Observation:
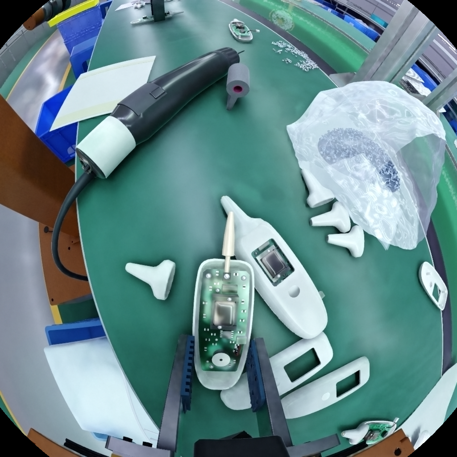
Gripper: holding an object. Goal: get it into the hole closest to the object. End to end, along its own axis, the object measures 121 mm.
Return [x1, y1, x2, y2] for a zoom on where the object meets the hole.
[150, 0, 430, 280]
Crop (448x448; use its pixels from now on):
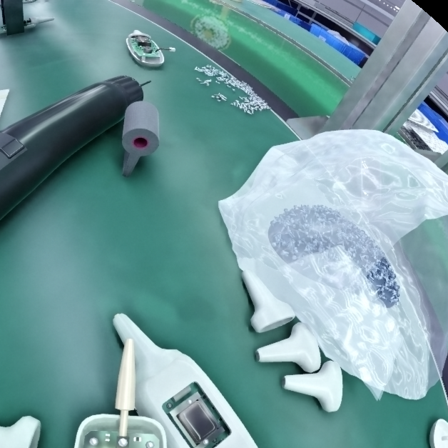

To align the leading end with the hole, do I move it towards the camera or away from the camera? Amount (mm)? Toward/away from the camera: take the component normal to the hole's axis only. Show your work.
Leading end at [129, 339], hole at [140, 142]
Gap along the axis ≈ 118.4 mm
Pushed straight in, it lands at [140, 137]
Its miss has a component of 4.9 px towards the camera
Scale that way ≈ 1.38 px/mm
Offset = 4.9 / 1.38 = 3.6 mm
So: away, 3.6 mm

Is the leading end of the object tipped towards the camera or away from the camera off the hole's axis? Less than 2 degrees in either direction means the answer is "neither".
towards
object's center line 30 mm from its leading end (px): [123, 424]
